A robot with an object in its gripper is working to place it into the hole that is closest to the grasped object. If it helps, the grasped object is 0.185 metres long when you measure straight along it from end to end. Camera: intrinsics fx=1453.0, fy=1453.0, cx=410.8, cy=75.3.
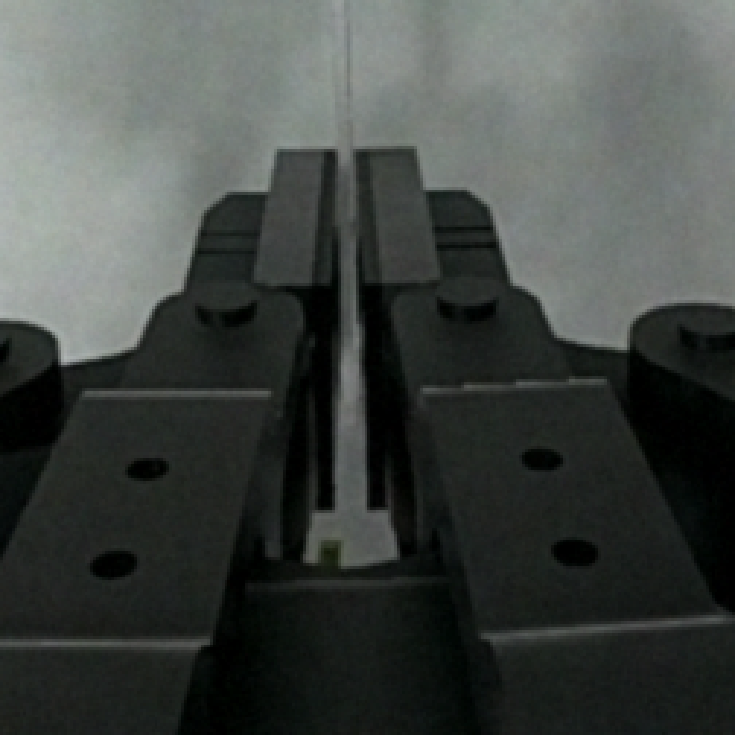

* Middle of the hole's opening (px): (326, 586)
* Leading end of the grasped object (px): (350, 417)
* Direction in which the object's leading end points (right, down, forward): [0.01, 0.94, 0.33]
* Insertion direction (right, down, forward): [-0.01, 0.94, 0.33]
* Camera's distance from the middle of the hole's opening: 17.8 cm
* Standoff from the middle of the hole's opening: 18.9 mm
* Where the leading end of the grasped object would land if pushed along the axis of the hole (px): (351, 555)
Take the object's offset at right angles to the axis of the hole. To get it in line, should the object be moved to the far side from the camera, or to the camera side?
To the camera side, 5.5 mm.
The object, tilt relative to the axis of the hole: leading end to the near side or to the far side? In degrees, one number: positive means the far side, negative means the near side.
0
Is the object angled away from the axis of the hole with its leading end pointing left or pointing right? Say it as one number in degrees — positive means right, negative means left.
1
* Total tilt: 1°
